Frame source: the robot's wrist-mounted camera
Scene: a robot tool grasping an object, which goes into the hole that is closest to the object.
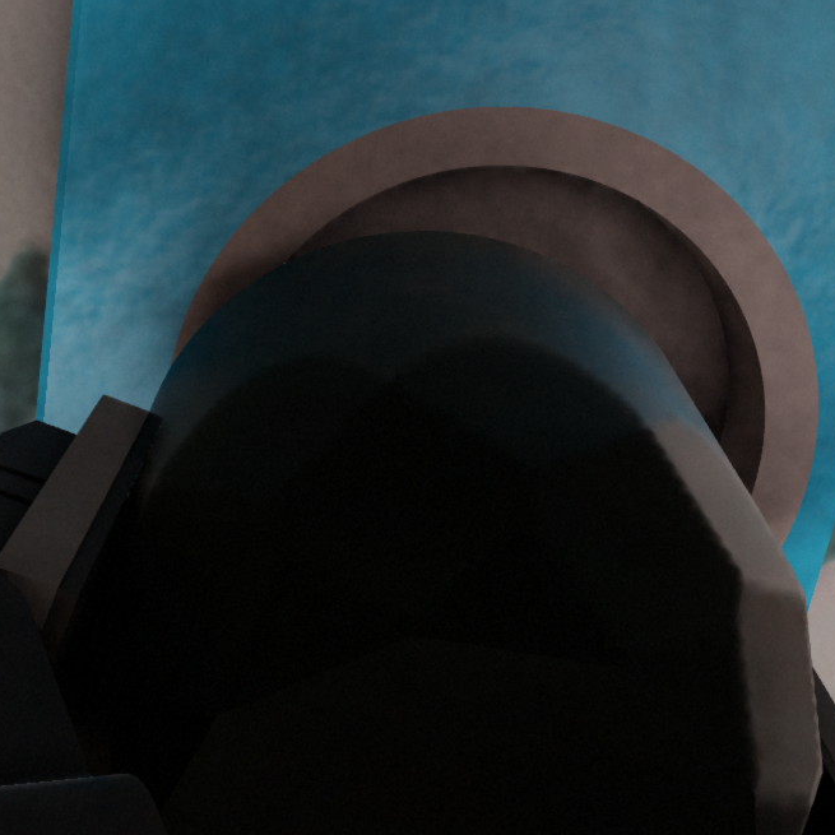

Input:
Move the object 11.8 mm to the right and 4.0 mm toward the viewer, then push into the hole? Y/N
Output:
No. Tilt the object's back end 2.7° toward the viewer, pivoting on its leading end. Then make that move, and guide it straight in.
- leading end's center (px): (420, 507)
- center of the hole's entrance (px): (493, 440)
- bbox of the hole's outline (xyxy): [221, 167, 765, 677]
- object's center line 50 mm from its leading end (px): (439, 759)
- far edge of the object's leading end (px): (470, 736)
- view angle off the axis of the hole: 21.9°
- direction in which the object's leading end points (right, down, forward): [-0.02, -0.32, 0.95]
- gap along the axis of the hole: 8.8 mm
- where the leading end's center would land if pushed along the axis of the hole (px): (417, 481)
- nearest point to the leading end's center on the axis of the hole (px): (501, 463)
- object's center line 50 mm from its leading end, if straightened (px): (445, 736)
